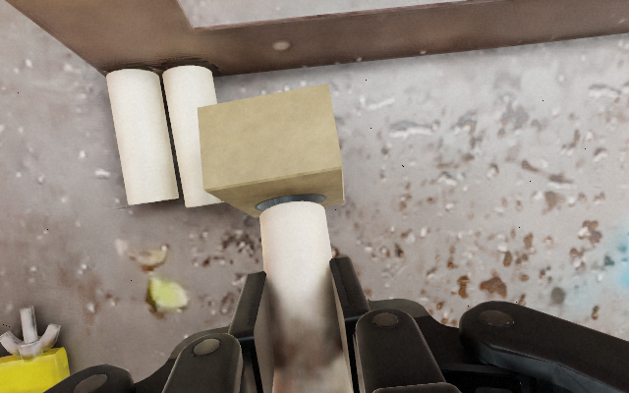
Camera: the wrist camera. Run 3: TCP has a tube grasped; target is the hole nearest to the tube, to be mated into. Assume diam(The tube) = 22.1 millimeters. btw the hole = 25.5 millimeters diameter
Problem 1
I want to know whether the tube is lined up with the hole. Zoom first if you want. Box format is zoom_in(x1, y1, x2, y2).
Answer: zoom_in(90, 13, 470, 393)
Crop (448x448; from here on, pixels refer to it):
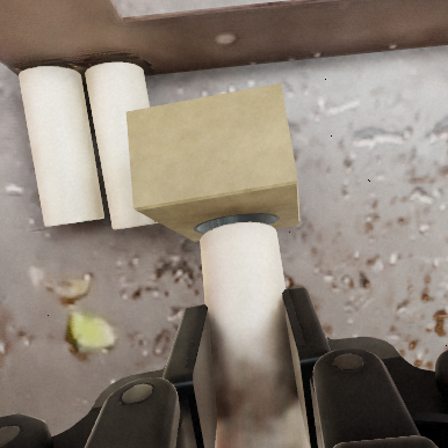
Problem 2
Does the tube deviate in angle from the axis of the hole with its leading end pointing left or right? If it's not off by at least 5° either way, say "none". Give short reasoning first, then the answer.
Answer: Leading end at (238, 236)
50 mm back along its center line: (261, 428)
If it were straight, that would be at (263, 421)
The difference has a component of 2.8 px left
At about 3.98 px/mm, that's 2.8 / 3.98 = 0.7 mm
Its rear end leans asin(0.7 / 50) = 1° that way, so its leading end points right
So: none
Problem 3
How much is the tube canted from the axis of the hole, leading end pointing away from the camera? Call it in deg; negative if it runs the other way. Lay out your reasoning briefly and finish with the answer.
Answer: If it were straight, the tube would be seen about 80° from end-on
It's seen about 70° from end-on
Its rear end leans 80 - 70 = 10° toward the camera, so its leading end points away from the camera
So: 10
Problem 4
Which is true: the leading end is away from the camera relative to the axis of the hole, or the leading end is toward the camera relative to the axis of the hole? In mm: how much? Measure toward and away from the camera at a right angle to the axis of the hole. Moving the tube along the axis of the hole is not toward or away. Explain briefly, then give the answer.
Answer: Leading end at (238, 236), hole at (236, 224)
Gap along the axis ≈ 6.3 mm
Pushed straight in, it lands at (235, 215)
Its miss has a component of 9.5 px toward the camera
Scale that way ≈ 0.7 px/mm
Offset = 9.5 / 0.7 = 13.6 mm
So: 13.6 mm toward
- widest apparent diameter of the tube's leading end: 77 px
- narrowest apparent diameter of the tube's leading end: 26 px
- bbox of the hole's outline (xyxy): [197, 214, 275, 233]
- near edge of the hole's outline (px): (235, 215)
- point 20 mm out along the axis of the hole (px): (245, 285)
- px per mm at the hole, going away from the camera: 0.6
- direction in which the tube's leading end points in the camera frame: [-0.14, -0.92, 0.37]
